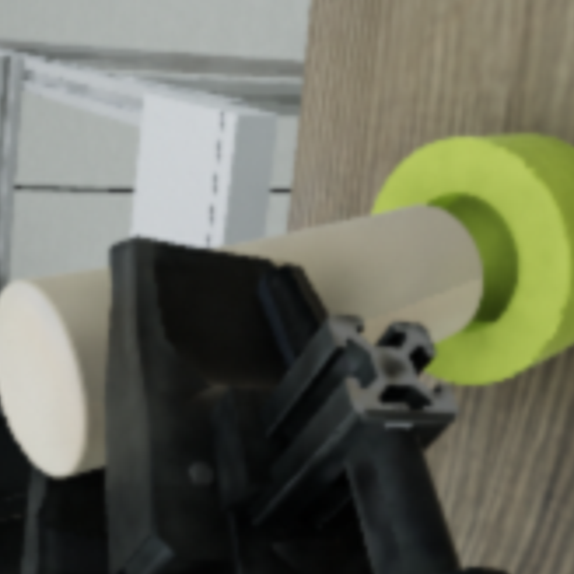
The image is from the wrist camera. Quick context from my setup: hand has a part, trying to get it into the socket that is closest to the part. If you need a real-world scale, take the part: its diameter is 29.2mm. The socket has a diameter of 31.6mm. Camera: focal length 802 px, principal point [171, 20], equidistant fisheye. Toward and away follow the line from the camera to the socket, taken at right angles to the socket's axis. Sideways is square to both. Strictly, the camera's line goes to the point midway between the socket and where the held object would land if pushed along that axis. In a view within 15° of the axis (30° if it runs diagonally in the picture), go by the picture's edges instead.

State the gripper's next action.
Tilt the part's tail end 3° toward the top of the picture, pivoting on its leading end. Then guide it straight in.
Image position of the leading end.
[426, 272]
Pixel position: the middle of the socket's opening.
[458, 263]
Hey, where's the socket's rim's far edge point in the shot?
[404, 276]
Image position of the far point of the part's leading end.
[376, 284]
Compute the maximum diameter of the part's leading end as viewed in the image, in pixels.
136 px
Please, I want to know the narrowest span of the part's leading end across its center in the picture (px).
109 px
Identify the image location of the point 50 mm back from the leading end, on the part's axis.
[248, 327]
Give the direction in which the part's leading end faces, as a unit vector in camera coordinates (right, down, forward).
[0.81, 0.02, 0.59]
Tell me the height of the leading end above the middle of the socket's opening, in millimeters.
11.2 mm
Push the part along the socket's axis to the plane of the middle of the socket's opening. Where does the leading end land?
[456, 264]
